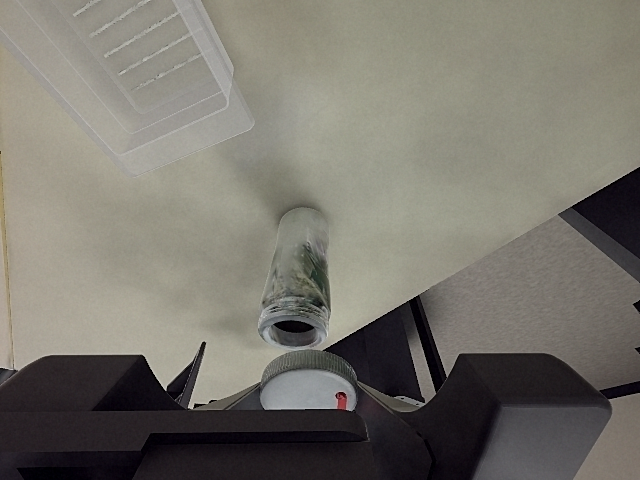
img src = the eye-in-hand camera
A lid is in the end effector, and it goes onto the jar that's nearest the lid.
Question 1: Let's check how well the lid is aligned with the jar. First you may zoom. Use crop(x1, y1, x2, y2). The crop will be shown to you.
crop(240, 300, 420, 480)
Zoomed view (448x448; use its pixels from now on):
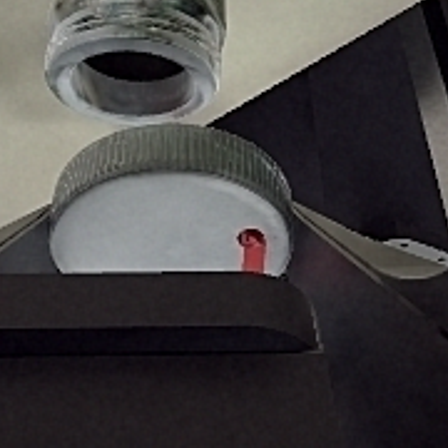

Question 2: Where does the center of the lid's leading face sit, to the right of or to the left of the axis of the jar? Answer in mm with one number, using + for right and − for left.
11.9

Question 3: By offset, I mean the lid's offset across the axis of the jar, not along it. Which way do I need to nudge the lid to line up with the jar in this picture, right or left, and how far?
Left, 11.9 mm

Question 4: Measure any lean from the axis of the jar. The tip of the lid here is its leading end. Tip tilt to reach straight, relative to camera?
13° toward the camera.

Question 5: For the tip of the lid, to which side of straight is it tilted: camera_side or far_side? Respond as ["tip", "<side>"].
["tip", "far_side"]
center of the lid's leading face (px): (172, 201)
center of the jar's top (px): (132, 85)
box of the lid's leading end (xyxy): [55, 120, 290, 268]
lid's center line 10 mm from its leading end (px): (171, 246)
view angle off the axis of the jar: 61°
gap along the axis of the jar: 28.1 mm
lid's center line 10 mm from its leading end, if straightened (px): (170, 251)
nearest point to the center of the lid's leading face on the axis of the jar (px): (119, 202)
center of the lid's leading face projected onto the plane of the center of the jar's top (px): (178, 84)
